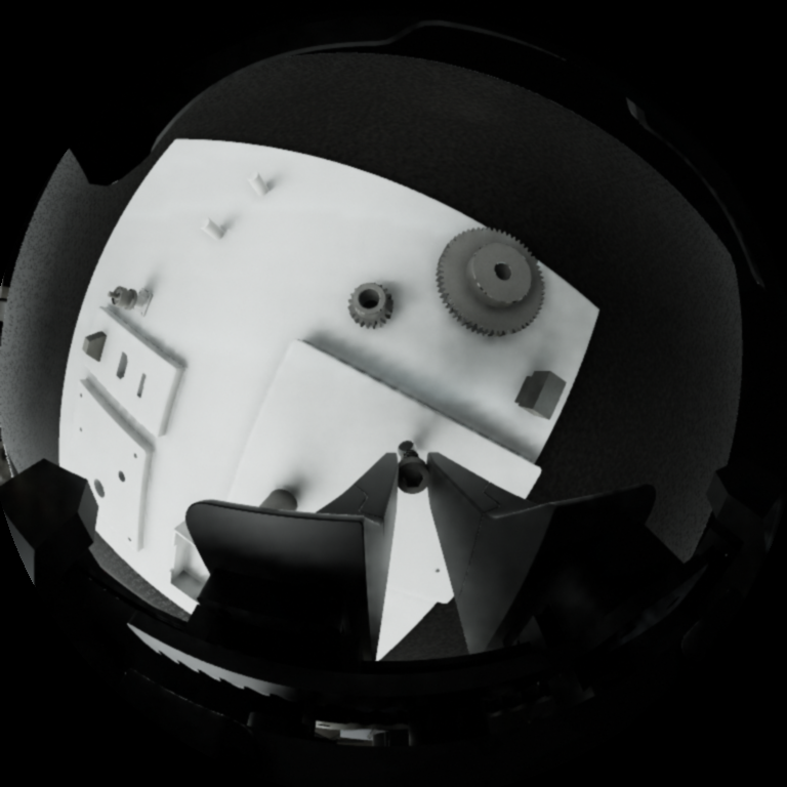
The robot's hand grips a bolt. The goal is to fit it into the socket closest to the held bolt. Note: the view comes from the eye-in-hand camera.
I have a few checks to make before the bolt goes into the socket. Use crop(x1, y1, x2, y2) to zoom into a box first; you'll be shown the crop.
crop(350, 410, 460, 520)
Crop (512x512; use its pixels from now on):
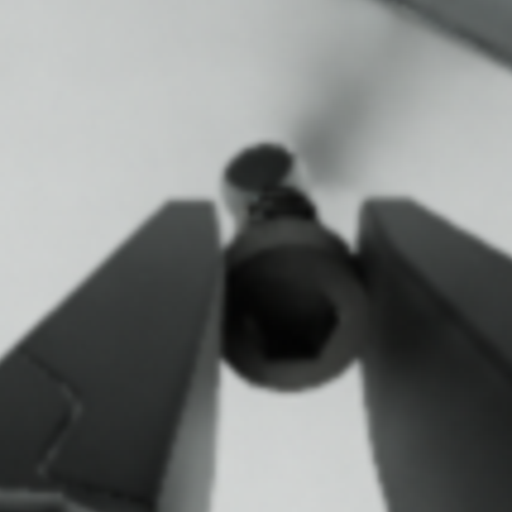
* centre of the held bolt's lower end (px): x=277, y=223
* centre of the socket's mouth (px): x=265, y=186
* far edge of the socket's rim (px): x=277, y=226
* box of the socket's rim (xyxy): [222, 144, 308, 227]
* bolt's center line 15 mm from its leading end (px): x=284, y=269
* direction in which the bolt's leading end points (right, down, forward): [0.02, -0.05, 1.00]
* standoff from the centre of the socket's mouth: 7.4 mm
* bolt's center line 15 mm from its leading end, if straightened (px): x=292, y=273

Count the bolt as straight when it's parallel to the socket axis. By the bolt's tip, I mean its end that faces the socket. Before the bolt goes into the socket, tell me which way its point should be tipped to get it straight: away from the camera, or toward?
Toward

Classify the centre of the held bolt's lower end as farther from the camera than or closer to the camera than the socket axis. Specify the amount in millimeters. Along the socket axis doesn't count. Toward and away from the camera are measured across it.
1.9 mm farther

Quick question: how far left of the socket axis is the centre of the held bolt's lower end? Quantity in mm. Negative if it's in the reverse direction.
0.0
